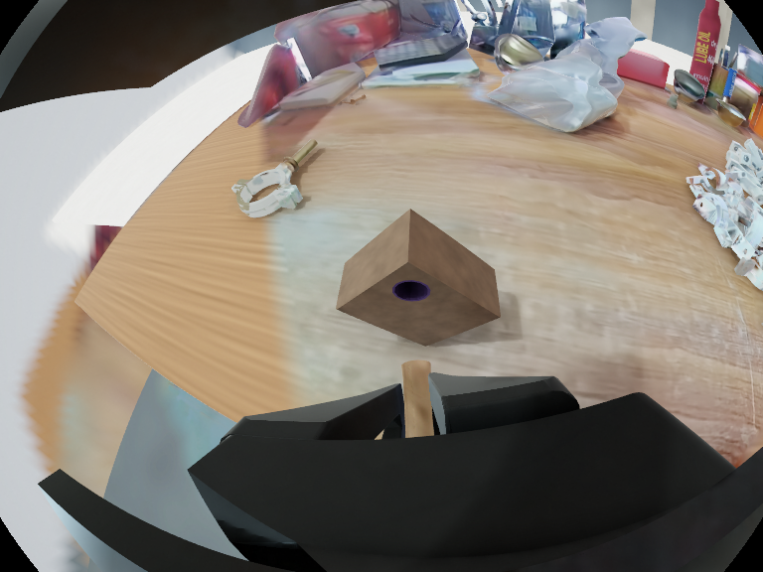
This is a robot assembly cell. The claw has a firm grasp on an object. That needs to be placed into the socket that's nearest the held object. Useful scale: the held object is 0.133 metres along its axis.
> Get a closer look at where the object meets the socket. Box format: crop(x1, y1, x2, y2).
crop(330, 210, 600, 480)
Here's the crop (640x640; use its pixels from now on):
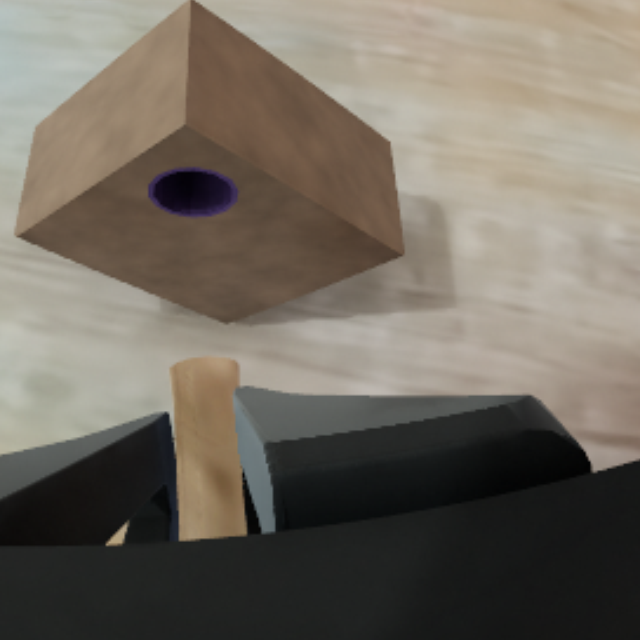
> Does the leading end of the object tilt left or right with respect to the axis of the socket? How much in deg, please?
left, 7 deg
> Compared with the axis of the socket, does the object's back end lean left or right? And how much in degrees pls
right, 7 deg
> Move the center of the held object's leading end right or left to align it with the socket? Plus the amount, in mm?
left, 3.4 mm
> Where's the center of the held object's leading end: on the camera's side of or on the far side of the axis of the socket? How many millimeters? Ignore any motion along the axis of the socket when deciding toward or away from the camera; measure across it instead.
far side, 4.2 mm
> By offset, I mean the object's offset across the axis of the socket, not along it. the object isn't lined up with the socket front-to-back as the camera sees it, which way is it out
back, away from the camera
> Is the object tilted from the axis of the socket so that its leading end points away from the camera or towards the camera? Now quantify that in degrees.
away, 1 deg
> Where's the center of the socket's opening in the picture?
(193, 193)
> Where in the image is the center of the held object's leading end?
(204, 368)
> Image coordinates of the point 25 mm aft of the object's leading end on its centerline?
(214, 517)
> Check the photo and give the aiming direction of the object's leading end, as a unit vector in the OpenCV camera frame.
[-0.02, -0.82, 0.56]
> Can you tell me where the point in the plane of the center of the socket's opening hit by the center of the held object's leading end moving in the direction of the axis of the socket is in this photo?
(210, 206)
